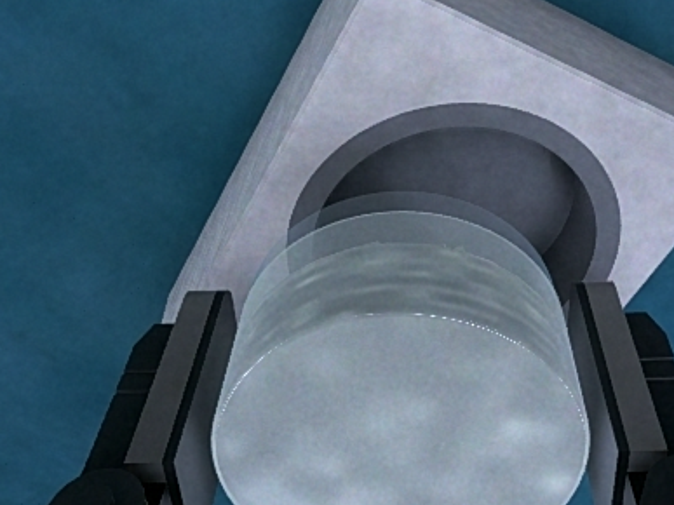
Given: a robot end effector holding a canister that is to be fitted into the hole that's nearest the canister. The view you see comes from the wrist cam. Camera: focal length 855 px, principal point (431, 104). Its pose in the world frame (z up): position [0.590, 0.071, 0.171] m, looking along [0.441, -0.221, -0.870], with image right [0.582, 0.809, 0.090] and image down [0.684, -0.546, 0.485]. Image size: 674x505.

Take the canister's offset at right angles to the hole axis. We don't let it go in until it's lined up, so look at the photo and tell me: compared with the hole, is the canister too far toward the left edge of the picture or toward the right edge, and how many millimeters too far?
Toward the left edge, 11.8 mm
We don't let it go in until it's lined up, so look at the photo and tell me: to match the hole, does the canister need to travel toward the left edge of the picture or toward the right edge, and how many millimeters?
Toward the right edge, 11.8 mm
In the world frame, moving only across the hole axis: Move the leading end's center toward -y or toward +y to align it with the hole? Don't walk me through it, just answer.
+y
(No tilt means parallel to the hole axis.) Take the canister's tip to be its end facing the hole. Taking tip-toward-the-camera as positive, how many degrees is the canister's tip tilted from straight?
-2 degrees
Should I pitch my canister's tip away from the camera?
No.
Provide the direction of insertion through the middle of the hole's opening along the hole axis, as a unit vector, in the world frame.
[0.00, 0.00, -1.00]
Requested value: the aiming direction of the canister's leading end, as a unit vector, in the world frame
[0.07, 0.04, -1.00]
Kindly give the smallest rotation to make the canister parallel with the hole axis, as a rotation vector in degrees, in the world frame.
[-2, 4, 0]
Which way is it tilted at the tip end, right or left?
right
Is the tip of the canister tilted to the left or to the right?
The tip is tilted to the right.
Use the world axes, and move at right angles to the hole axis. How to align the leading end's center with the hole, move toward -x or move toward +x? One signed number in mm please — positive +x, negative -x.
6.6
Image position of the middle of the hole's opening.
(456, 249)
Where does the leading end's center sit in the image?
(403, 319)
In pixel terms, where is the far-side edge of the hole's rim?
(467, 352)
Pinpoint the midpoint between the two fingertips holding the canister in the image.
(402, 333)
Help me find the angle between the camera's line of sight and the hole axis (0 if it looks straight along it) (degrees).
39
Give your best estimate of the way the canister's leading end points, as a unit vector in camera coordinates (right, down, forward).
[-0.02, -0.46, 0.89]
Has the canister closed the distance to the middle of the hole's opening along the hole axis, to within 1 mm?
no
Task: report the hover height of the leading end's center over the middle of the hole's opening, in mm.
18.8
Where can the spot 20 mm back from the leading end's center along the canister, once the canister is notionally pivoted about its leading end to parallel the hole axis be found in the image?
(411, 406)
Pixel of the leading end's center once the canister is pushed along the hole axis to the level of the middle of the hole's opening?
(397, 254)
